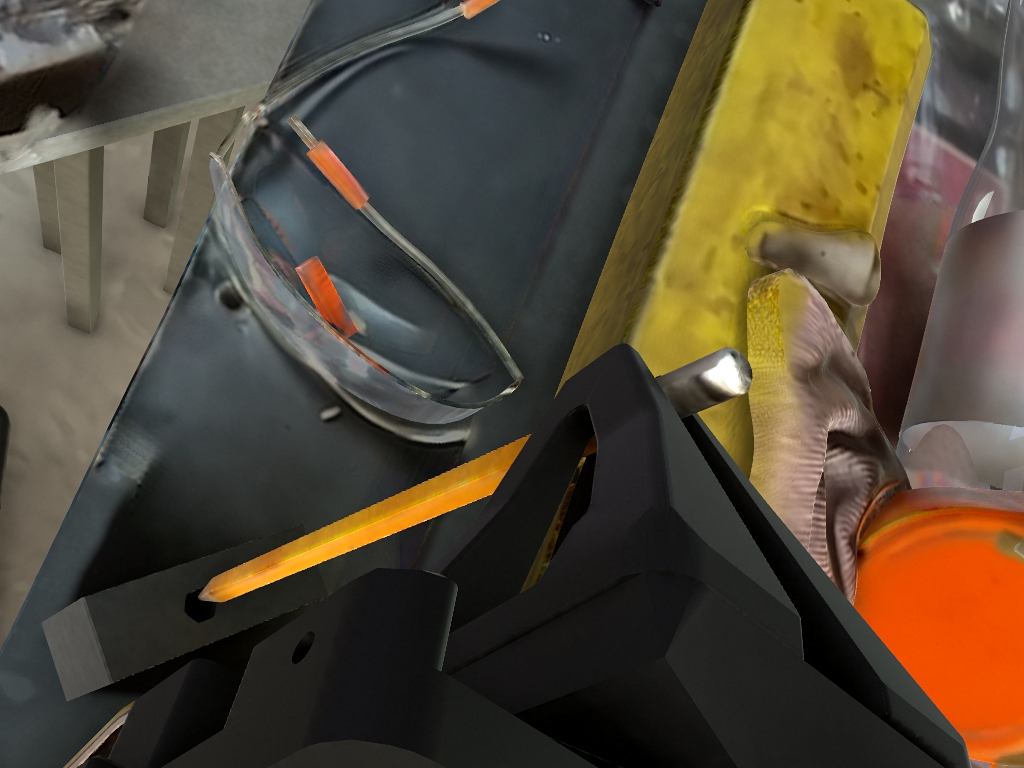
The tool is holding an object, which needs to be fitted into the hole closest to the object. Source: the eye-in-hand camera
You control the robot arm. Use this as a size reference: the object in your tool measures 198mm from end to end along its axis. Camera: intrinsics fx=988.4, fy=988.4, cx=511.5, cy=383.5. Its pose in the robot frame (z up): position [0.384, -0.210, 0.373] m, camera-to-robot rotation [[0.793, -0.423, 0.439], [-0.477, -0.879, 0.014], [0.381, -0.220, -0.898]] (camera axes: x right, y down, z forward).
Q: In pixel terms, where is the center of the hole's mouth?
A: (200, 604)
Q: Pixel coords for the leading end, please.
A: (199, 598)
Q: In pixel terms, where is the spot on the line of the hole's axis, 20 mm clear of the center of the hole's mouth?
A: (229, 591)
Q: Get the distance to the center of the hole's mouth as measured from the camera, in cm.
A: 30.7 cm
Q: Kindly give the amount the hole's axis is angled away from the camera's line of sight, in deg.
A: 24
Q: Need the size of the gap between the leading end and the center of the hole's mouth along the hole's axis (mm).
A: 2
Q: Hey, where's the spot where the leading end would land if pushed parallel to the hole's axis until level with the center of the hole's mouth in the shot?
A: (196, 599)
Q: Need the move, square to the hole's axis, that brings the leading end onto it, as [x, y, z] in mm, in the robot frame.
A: [0.2, -2.0, -0.1]
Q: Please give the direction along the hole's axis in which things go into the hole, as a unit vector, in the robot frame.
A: [-0.33, 0.00, -0.94]
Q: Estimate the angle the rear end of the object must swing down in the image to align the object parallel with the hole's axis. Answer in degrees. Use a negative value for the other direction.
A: -1
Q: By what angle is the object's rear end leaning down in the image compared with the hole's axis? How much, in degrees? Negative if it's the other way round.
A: 1
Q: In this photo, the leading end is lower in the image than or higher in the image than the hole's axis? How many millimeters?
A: 2 mm higher
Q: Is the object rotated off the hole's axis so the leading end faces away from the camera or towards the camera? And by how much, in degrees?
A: 1° away
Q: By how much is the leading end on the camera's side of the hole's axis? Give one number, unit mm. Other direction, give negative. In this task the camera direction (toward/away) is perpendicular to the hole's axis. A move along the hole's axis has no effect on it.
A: 0
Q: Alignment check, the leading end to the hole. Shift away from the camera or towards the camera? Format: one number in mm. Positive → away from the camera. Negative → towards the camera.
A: 0
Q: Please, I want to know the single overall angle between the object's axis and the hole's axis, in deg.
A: 2
